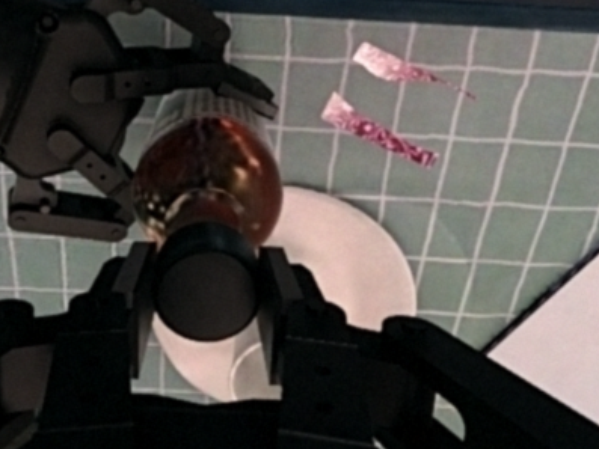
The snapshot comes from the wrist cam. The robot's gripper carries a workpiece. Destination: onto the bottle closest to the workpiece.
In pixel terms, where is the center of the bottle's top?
(205, 248)
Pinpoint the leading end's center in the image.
(206, 268)
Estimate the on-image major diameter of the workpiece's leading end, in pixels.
103 px
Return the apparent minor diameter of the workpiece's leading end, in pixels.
91 px
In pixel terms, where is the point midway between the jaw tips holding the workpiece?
(206, 283)
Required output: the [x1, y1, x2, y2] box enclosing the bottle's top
[168, 214, 242, 280]
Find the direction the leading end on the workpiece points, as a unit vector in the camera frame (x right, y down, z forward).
[0.02, -0.30, 0.95]
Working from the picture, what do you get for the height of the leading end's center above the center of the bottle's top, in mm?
20.6 mm
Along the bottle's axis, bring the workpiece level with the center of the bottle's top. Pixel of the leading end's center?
(207, 235)
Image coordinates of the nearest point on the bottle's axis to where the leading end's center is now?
(204, 282)
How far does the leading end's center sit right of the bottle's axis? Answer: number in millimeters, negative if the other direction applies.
0.5
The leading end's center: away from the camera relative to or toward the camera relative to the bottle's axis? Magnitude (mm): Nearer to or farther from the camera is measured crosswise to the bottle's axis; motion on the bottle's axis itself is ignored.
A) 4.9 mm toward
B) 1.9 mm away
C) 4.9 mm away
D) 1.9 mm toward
A
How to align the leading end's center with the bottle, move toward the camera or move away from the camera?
away
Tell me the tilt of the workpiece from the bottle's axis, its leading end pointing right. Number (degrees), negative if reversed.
0
